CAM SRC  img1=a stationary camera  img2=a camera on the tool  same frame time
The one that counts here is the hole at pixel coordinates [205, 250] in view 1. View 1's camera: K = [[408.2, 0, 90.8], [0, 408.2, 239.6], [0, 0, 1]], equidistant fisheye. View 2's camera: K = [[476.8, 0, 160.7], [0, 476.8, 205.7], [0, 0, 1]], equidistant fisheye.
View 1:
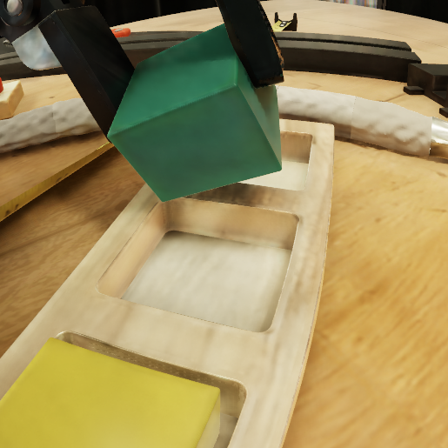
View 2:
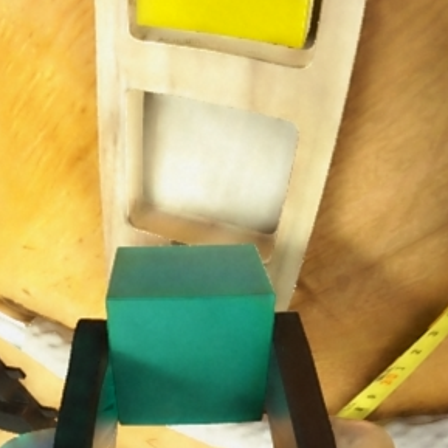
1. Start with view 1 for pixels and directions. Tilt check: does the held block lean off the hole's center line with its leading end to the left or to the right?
Right

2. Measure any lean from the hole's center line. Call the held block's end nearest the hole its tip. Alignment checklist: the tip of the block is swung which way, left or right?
right

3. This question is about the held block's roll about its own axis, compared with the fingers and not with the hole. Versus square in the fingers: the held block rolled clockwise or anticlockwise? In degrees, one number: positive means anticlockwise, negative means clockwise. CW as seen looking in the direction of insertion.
-1

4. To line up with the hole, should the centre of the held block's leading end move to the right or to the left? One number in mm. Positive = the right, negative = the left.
-5.6

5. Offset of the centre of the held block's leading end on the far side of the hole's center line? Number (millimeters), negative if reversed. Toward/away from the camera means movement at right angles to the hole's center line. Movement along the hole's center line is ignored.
26.9

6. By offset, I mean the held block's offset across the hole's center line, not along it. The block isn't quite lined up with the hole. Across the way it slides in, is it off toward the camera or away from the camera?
away

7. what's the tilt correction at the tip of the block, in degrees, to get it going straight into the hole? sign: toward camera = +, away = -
+12°

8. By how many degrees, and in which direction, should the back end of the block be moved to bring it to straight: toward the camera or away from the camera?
12°, away from the camera

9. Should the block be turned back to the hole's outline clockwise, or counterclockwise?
clockwise

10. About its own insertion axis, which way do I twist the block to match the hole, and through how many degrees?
Clockwise, through 7 degrees.
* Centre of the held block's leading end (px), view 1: (223, 142)
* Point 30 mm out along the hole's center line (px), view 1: (196, 124)
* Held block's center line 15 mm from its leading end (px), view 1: (195, 98)
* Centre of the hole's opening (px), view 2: (203, 181)
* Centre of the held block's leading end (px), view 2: (186, 307)
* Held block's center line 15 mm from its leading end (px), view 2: (189, 343)
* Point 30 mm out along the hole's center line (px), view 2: (153, 266)
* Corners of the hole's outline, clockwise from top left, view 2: (127, 86), (301, 123), (268, 266), (127, 226)
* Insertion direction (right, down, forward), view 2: [0.37, -0.55, 0.75]
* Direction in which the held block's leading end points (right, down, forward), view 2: [0.01, -0.34, 0.94]
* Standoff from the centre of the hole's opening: 13.8 mm
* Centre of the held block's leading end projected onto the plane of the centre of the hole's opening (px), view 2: (204, 270)
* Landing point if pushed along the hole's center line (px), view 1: (225, 188)
